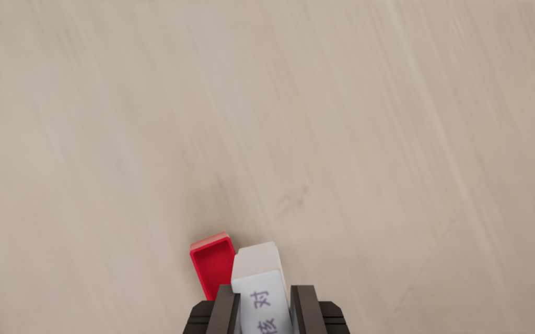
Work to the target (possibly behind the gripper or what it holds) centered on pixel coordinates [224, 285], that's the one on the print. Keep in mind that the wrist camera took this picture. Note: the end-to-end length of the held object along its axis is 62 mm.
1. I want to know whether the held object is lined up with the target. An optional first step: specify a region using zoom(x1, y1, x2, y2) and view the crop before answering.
zoom(160, 114, 380, 334)
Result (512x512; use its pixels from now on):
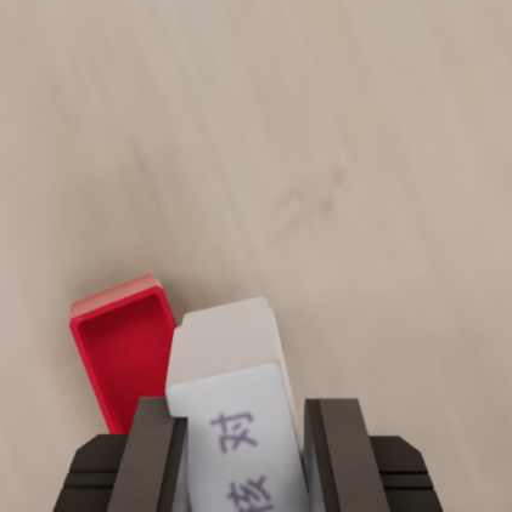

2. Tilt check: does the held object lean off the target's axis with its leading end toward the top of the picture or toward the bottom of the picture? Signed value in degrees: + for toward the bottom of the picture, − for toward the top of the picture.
0

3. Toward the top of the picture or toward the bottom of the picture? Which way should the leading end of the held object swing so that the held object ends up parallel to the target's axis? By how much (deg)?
0°

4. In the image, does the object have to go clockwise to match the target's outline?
No.

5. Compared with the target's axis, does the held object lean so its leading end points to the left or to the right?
Right

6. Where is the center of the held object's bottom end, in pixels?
[245, 401]

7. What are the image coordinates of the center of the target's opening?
[151, 399]

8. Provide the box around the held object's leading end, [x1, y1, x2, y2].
[182, 295, 309, 507]

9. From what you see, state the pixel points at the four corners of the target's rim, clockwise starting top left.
[73, 323], [158, 290], [227, 474], [144, 509]

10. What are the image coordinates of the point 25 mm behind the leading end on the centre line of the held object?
[247, 435]

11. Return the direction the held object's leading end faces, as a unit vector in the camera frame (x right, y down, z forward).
[-0.01, 0.03, 1.00]

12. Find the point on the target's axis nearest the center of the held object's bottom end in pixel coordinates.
[152, 404]

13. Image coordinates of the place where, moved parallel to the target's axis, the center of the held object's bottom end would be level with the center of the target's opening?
[242, 396]

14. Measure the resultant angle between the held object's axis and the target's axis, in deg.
7°
